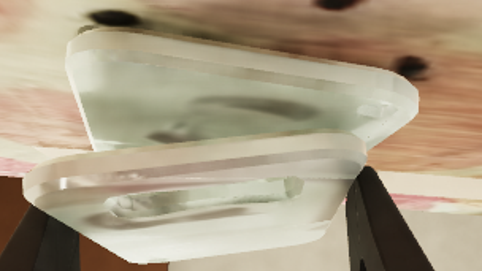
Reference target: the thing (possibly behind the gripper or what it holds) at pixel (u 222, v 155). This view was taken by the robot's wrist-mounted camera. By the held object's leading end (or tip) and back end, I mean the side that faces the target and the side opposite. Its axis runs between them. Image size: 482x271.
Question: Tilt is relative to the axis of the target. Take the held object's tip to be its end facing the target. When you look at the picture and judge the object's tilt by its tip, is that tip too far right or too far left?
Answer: The tip is too far left.
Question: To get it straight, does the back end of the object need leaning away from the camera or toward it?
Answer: Away from the camera
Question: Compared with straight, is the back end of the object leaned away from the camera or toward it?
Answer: Toward the camera
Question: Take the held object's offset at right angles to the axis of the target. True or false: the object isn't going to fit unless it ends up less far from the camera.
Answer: True
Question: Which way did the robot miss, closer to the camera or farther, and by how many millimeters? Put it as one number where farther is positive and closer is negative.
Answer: +6.2 mm
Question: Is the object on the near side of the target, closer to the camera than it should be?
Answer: No
